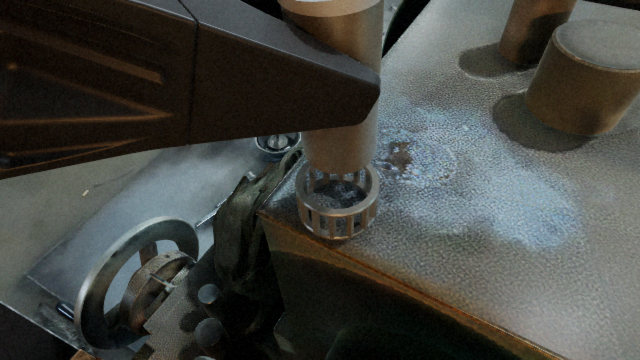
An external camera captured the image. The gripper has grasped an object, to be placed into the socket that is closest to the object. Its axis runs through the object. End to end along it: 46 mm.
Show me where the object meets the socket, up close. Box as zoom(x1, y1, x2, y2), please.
zoom(210, 0, 530, 320)
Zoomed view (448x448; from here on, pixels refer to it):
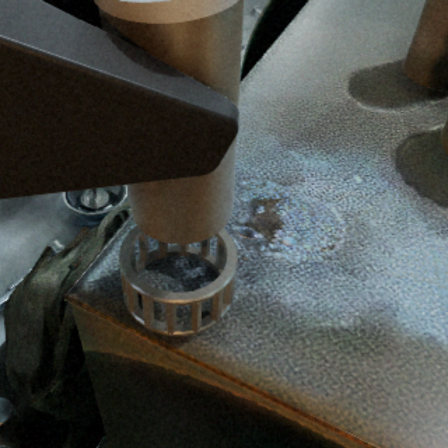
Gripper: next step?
Tilt the object's rear end 2° to the right, pivoting on its bottom. Move the object 0.7 mm to the left and 2.4 mm nearer to the camera. Then slide it straight in.
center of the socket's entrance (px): (178, 252)
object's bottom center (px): (182, 207)
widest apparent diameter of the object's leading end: 102 px
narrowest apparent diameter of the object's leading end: 73 px
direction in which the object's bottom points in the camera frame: [0.08, 0.63, 0.77]
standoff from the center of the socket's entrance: 10.9 mm
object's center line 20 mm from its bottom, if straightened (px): (182, 122)
